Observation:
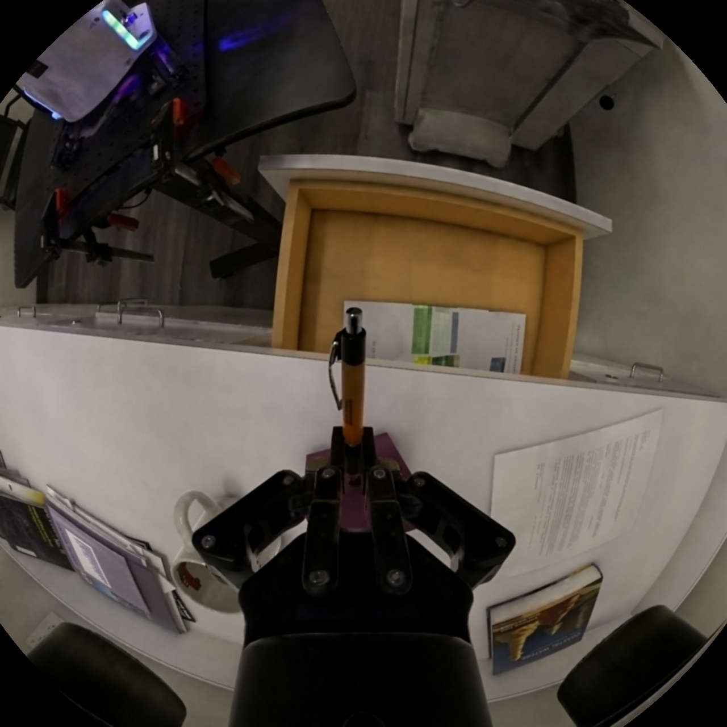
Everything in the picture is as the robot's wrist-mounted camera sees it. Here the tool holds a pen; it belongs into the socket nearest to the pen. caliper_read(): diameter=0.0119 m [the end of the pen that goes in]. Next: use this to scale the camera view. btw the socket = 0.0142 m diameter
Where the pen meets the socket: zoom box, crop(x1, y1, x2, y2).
crop(290, 440, 390, 540)
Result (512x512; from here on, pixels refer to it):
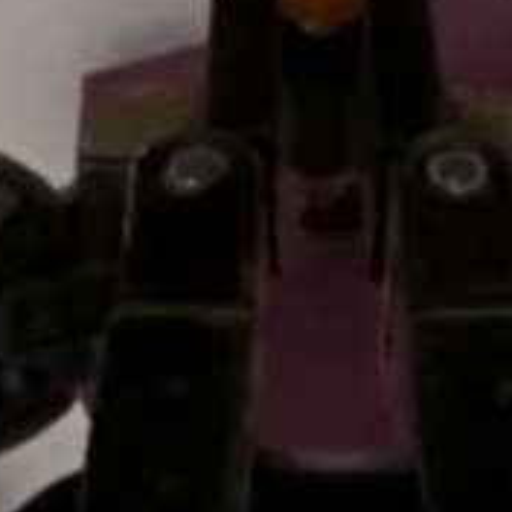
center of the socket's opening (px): (346, 208)
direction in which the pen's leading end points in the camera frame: [-0.03, 0.75, 0.66]
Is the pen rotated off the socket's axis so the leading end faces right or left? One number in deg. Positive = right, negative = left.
-8
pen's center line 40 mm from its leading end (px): (320, 50)
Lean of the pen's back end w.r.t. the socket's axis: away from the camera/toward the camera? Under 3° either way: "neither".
toward
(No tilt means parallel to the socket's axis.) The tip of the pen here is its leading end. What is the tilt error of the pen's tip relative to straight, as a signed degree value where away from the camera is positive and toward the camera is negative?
+34°
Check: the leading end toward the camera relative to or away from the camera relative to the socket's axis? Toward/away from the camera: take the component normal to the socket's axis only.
toward
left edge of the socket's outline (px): (299, 223)
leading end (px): (320, 198)
